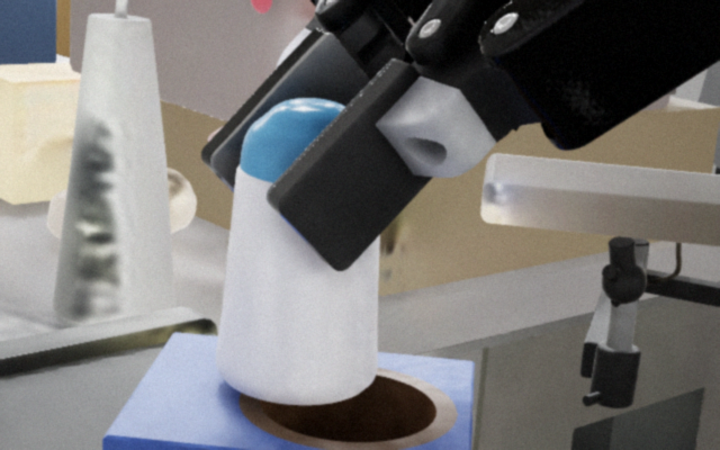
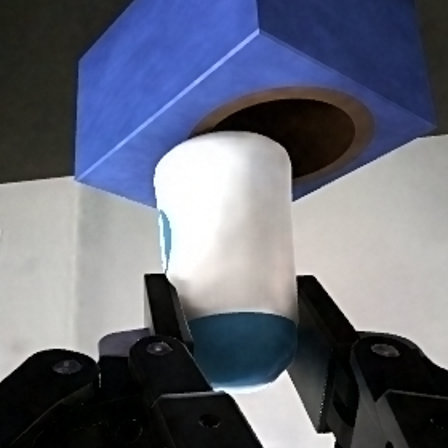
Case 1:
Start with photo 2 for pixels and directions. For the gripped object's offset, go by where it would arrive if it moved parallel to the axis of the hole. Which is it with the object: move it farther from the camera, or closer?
Move it closer to the camera, 2.8 mm.

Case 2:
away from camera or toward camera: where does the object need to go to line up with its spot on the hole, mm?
toward camera, 2.8 mm

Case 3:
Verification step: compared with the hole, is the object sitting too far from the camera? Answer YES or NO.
YES

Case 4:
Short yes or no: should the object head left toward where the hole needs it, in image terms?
No

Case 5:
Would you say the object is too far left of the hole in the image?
Yes

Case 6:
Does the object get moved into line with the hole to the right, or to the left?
right
